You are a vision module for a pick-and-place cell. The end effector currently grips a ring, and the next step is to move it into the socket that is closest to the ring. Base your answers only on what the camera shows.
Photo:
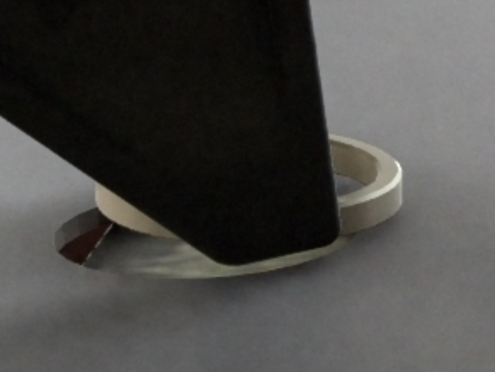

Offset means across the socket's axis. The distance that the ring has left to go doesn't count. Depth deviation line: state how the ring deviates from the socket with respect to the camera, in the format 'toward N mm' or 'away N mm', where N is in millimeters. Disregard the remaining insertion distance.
away 4 mm
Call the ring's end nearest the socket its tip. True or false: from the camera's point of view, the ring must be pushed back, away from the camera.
False
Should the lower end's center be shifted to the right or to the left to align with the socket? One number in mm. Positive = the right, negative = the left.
-4
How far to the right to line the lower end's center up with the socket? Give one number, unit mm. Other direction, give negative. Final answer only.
-4
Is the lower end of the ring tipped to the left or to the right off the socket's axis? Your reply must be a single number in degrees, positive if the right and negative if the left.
-3
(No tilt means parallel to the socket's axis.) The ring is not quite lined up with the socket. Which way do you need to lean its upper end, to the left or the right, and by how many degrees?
To the left, 3°
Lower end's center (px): (248, 201)
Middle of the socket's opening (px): (207, 231)
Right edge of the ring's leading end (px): (402, 200)
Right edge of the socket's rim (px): (362, 221)
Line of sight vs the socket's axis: 73 deg
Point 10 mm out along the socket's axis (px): (200, 134)
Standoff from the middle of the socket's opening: 2 mm
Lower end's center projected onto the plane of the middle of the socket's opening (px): (249, 216)
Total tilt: 3 deg
